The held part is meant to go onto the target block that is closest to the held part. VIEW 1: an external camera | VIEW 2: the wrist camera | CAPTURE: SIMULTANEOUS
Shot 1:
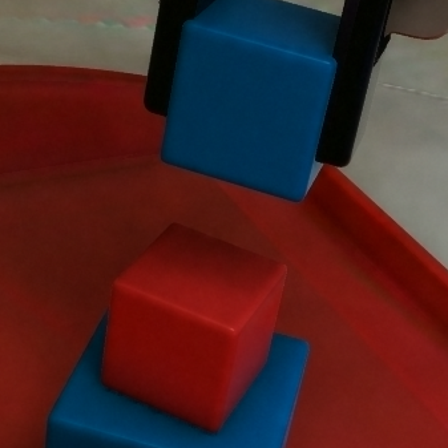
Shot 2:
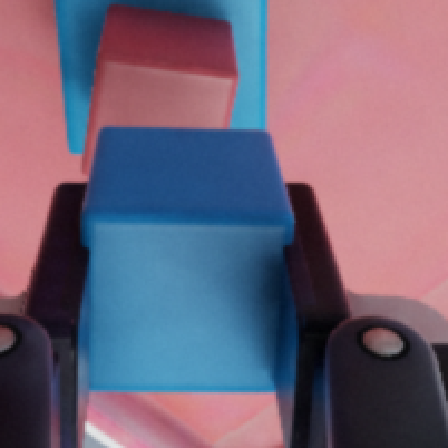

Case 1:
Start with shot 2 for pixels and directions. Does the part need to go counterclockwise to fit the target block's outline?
No

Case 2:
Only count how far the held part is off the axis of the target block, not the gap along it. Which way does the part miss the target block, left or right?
right

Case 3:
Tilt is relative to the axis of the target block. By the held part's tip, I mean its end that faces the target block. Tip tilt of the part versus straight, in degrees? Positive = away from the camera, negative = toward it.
+5°

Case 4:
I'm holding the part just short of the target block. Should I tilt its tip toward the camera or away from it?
Toward the camera.

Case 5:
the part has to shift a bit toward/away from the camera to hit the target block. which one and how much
away, 1.9 mm

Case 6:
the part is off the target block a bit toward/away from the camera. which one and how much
toward, 1.9 mm

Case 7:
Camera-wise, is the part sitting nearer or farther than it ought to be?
nearer
